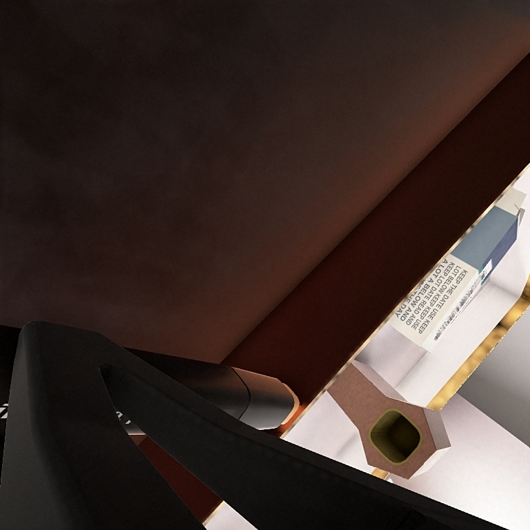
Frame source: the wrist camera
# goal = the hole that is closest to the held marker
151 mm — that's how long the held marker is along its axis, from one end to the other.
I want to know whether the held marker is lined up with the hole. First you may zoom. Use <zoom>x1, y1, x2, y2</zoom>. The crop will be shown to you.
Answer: <zoom>160, 210, 480, 530</zoom>
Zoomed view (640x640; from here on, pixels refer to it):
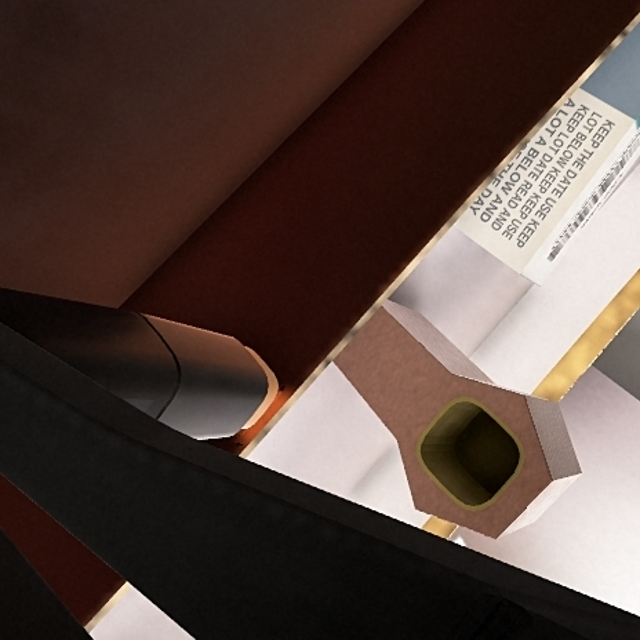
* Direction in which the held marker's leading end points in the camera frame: [0.55, 0.29, 0.79]
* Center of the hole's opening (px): (468, 452)
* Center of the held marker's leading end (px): (245, 387)
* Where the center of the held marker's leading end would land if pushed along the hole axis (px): (422, 406)
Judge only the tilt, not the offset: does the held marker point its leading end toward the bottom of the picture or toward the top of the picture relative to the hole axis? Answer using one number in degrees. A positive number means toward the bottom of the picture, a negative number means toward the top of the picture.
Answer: 0
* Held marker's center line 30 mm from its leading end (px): (126, 376)
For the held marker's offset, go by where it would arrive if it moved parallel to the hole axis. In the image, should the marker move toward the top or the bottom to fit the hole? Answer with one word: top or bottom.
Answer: bottom
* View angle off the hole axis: 13°
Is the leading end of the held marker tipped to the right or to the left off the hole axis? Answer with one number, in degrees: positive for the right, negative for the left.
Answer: 5
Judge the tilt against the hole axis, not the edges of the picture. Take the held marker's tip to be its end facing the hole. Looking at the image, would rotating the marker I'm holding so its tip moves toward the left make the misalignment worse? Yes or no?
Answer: No
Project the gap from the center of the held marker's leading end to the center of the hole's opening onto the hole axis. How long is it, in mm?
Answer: Unclear when looking along the axis: probably 92 to 117 mm. A look from the side would settle it.
